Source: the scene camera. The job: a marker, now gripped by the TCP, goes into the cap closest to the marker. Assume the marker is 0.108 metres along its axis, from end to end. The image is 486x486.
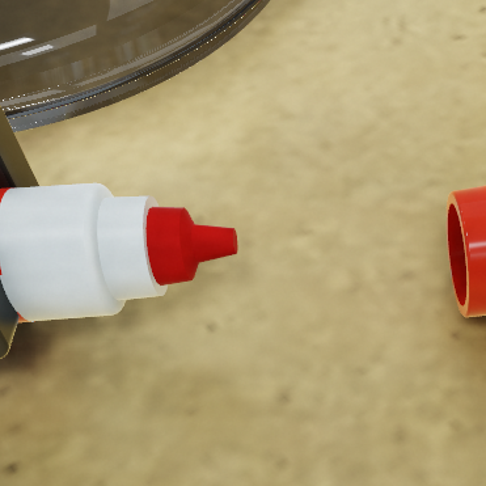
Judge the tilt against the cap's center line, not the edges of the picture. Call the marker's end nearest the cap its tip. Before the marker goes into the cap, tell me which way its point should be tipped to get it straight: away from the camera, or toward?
Away

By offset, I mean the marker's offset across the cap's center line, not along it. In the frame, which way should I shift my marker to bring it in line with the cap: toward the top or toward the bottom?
bottom

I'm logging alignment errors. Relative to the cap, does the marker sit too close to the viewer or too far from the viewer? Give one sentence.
It sits too close to the viewer.

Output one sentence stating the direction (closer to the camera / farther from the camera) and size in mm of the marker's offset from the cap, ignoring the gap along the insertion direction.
The marker is 3.8 mm closer to the camera.

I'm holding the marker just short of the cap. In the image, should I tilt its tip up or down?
Up
